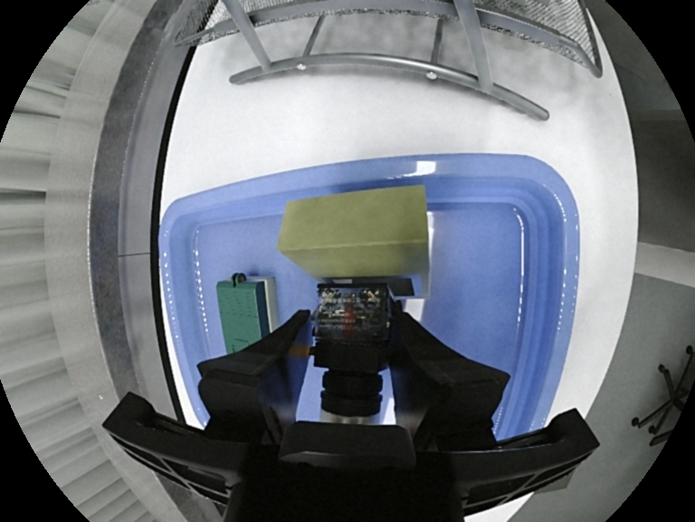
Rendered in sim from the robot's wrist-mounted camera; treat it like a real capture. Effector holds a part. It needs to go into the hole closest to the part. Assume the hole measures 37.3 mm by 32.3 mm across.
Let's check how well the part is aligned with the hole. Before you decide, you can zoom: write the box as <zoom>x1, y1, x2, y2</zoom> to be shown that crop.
<zoom>230, 240, 480, 490</zoom>
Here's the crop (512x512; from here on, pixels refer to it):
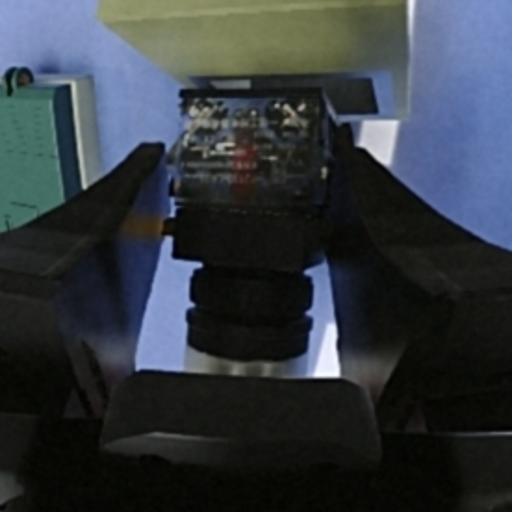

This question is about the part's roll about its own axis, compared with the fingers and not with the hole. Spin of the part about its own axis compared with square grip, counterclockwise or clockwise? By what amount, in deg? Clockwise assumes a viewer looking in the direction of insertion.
15° counterclockwise

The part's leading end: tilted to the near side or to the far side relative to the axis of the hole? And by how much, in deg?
1° to the near side

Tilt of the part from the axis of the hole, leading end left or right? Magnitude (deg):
0°

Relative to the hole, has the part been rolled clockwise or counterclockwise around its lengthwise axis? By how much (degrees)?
1° clockwise

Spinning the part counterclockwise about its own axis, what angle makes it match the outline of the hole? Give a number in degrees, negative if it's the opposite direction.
1
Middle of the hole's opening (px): (301, 99)
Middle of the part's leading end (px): (264, 104)
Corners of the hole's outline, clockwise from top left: (207, 80), (371, 77), (379, 114), (248, 115)
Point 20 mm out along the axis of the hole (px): (296, 179)
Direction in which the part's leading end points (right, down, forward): [0.07, -0.94, 0.35]
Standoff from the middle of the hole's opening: 2 mm
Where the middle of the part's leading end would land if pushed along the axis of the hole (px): (265, 97)
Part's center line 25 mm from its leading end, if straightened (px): (257, 205)
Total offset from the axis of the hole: 9 mm
